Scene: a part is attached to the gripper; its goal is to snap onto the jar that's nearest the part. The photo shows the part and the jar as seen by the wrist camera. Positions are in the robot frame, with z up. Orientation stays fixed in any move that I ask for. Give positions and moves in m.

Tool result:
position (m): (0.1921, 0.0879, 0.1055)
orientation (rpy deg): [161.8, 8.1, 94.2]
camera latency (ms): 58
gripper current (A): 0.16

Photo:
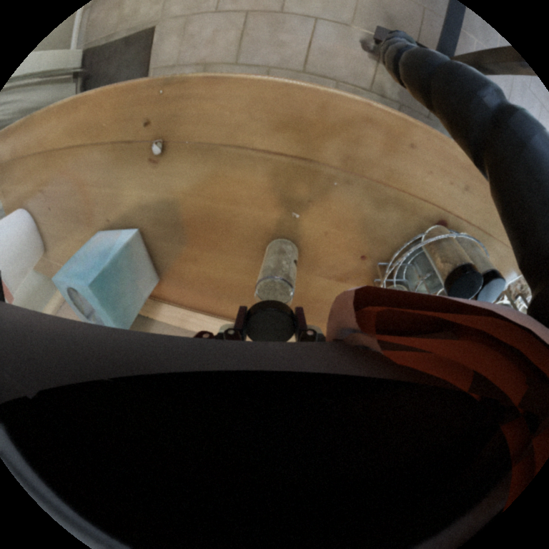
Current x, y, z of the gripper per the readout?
(0.1921, 0.0879, 0.1055)

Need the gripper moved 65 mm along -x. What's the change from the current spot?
(-0.0650, 0.0000, 0.0000)

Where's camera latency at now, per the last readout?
58 ms
